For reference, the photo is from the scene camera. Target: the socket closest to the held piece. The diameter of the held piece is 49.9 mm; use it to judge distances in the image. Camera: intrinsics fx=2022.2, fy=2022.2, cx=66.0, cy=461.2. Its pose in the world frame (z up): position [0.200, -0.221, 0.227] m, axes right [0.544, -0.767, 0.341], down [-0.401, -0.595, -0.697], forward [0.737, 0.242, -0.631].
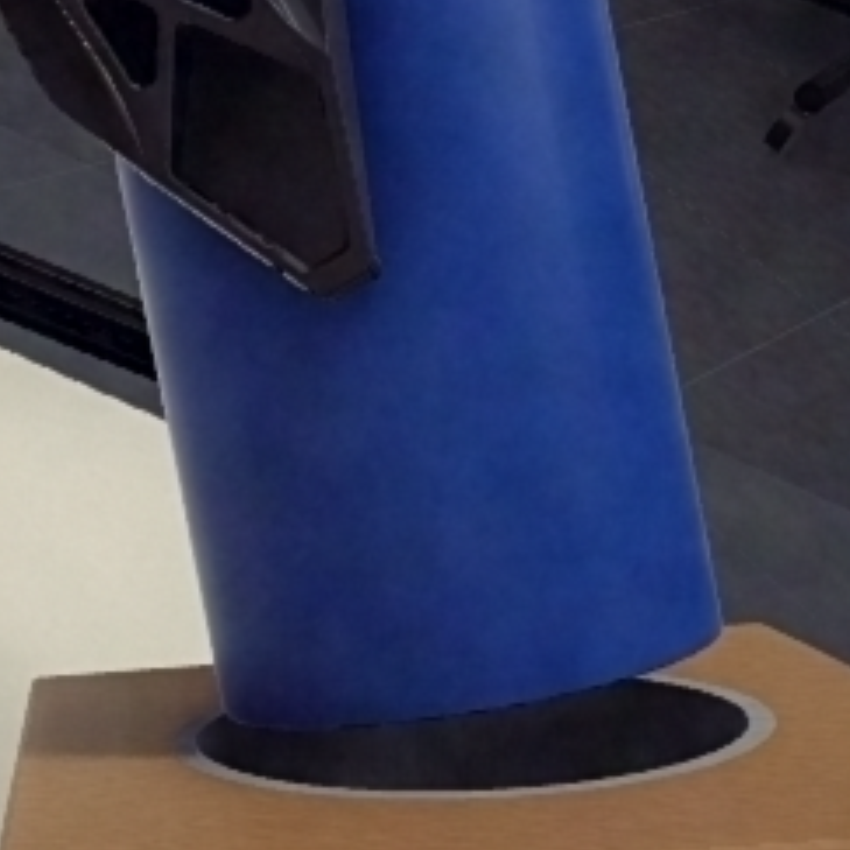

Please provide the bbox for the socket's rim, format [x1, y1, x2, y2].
[196, 671, 748, 791]
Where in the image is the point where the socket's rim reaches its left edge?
(197, 734)
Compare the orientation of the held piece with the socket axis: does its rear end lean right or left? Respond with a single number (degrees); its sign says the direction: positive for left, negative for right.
7
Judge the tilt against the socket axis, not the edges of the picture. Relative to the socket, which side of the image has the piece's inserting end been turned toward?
Right
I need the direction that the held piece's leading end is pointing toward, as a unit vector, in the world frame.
[-0.26, -0.72, -0.64]
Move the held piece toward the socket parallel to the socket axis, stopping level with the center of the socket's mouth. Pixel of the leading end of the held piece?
(470, 717)
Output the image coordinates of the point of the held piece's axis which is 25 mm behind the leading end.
(420, 424)
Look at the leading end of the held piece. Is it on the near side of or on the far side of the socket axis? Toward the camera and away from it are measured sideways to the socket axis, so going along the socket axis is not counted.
far side
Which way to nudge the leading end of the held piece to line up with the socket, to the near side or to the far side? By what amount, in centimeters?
0.31 cm to the near side
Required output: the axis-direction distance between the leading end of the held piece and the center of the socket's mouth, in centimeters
0.51
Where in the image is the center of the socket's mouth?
(465, 724)
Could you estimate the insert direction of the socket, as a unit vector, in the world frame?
[-0.30, -0.63, -0.71]
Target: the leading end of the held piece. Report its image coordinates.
(467, 667)
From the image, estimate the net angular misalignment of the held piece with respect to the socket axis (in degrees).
7
